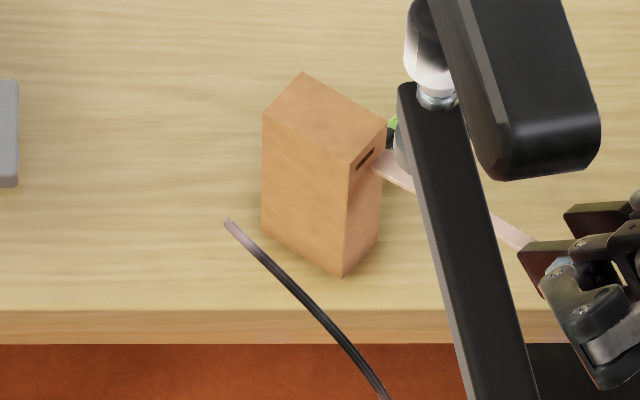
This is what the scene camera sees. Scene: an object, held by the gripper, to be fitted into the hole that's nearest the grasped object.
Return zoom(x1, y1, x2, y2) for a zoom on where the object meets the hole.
zoom(330, 110, 430, 210)
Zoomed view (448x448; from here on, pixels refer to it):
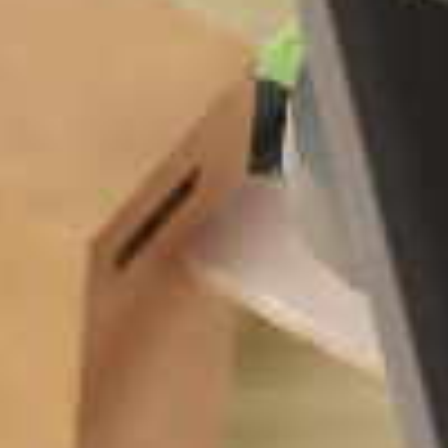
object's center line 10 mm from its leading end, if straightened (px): x=306, y=271
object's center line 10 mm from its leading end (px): x=306, y=270

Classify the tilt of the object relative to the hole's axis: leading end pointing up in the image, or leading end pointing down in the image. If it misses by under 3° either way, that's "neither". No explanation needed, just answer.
neither
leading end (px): x=210, y=214
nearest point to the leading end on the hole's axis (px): x=168, y=224
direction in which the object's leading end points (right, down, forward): [-0.81, -0.49, 0.32]

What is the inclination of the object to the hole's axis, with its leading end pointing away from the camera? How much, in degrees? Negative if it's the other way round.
0.1
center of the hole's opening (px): x=158, y=219

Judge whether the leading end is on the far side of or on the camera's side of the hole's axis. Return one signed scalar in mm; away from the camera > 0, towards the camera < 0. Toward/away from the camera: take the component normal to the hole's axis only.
8.7

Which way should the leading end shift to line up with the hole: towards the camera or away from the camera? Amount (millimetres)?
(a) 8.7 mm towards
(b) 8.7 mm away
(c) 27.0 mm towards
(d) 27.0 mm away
a
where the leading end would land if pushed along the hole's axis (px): x=200, y=208
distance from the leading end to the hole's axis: 9.1 mm
